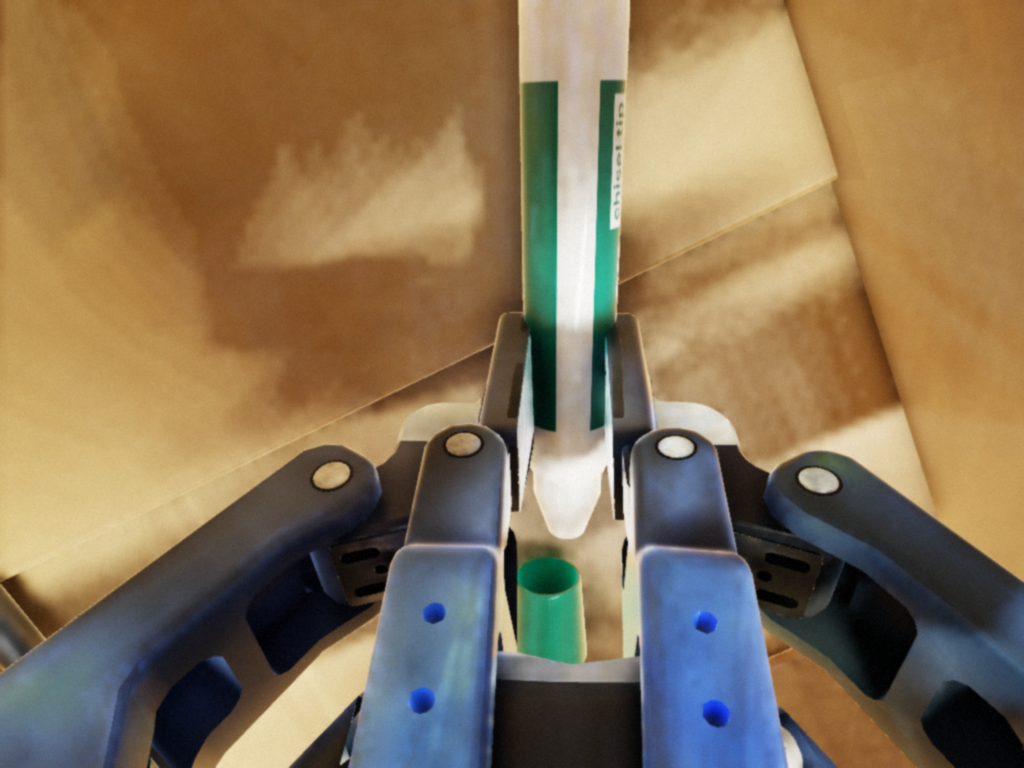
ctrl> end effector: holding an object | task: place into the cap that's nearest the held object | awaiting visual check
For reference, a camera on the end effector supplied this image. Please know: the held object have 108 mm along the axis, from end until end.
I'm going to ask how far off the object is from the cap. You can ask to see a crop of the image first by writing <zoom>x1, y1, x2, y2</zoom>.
<zoom>390, 340, 770, 720</zoom>
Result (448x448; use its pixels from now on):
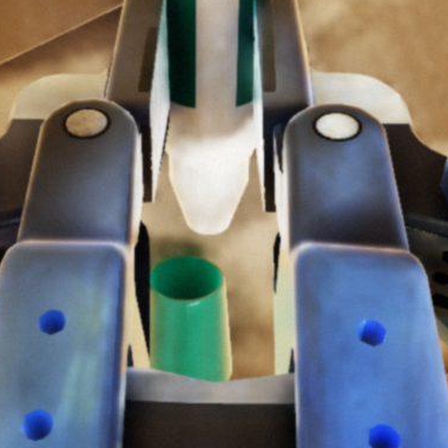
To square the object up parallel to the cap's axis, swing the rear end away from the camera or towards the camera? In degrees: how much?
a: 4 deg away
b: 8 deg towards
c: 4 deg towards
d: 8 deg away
a
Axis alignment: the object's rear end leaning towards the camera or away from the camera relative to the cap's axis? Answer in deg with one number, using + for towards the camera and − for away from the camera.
+4
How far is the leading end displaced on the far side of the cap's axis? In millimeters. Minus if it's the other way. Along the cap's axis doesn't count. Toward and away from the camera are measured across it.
-8
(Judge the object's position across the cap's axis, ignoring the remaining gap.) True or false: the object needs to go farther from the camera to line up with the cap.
True
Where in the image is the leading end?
(208, 221)
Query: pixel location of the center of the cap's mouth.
(185, 277)
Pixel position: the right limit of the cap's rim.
(221, 277)
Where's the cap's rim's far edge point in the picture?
(185, 256)
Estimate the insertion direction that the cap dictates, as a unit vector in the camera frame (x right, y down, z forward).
[0.04, 0.94, 0.33]
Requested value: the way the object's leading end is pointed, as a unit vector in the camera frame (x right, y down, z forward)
[0.02, 0.92, 0.39]
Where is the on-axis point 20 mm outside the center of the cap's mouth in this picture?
(183, 191)
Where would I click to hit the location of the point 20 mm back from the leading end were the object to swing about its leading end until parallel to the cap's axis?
(207, 124)
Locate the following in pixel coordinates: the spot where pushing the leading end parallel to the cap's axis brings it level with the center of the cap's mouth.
(208, 302)
